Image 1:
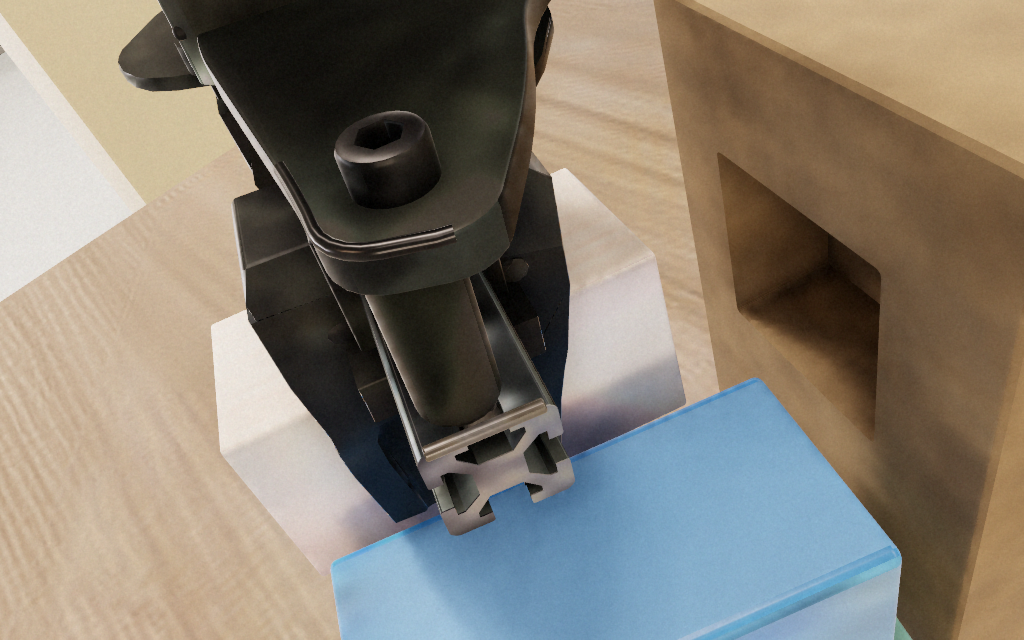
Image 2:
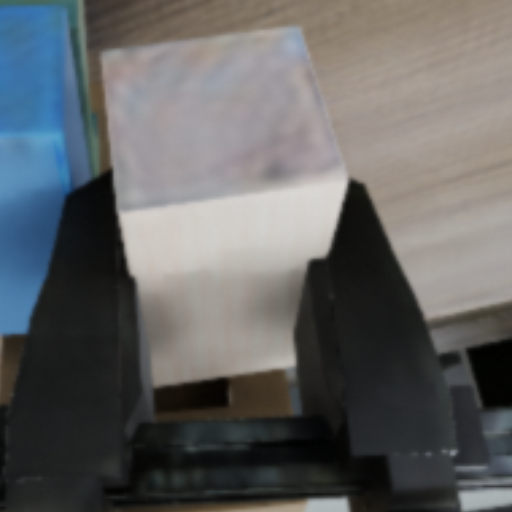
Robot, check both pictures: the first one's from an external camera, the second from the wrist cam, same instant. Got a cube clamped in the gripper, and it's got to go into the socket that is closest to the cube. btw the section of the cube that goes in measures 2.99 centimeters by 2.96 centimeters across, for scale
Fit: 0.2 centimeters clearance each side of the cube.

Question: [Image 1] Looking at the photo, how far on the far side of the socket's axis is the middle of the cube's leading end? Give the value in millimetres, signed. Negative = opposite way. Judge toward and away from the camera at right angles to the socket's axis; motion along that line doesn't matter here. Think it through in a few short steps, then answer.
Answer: Image 1: leading end at (625, 283), socket at (794, 295)
Image 2: leading end at (214, 311), socket at (151, 344)
Let g be the gap along the axis, d the offset away from image 1's camera, and s the offset downward in image 1
s ≈ -13.0 mm
In image 1 it looks 20.4 mm out along the axis: 0.92 g + 0.4 d + 0.02 s = 20.4
In image 2 it looks 14.2 mm across the axis (right is positive): 0.8 d - 0.6 s = 14.2
Solving: g = 19.0 mm, d = 8.0 mm
Answer: 8.0
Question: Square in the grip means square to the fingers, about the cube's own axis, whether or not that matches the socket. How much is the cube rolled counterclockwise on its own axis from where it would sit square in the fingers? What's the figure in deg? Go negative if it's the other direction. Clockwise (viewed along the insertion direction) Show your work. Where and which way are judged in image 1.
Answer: Across its leading end, its midline runs from (606, 204) to (642, 351)
Square in the fingers, that would run from (611, 209) to (638, 345)
So it's rolled about 6° counterclockwise
Answer: 6
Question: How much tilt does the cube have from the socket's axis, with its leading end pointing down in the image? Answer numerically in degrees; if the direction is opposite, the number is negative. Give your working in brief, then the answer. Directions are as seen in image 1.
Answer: Leading end at (625, 283)
50 mm back along its center line: (326, 427)
If it were straight, that would be at (329, 432)
The difference has a component of 6.3 px up in the image
At about 6.75 px/mm, that's 6.3 / 6.75 = 0.9 mm
Its rear end leans asin(0.9 / 50) = 1° that way, so its leading end points down in the image
Answer: 1
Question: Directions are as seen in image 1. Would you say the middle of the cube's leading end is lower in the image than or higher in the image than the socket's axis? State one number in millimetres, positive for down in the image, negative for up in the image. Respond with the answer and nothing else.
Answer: -13.0
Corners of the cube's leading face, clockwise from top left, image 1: (565, 165), (656, 252), (688, 405), (604, 305)
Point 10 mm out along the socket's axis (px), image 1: (734, 326)
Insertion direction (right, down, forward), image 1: [0.89, -0.45, 0.08]
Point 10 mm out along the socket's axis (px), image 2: (146, 325)
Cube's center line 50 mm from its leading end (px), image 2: (206, 158)
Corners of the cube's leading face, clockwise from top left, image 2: (136, 261), (270, 241), (299, 366), (151, 389)
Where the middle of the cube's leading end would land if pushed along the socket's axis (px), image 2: (216, 350)
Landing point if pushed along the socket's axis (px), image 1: (733, 228)
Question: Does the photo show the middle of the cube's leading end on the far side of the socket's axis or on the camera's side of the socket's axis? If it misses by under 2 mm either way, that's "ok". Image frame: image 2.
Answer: Camera's side
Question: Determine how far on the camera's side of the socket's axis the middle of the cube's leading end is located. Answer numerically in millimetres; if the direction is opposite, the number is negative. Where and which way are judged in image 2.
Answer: 4.1
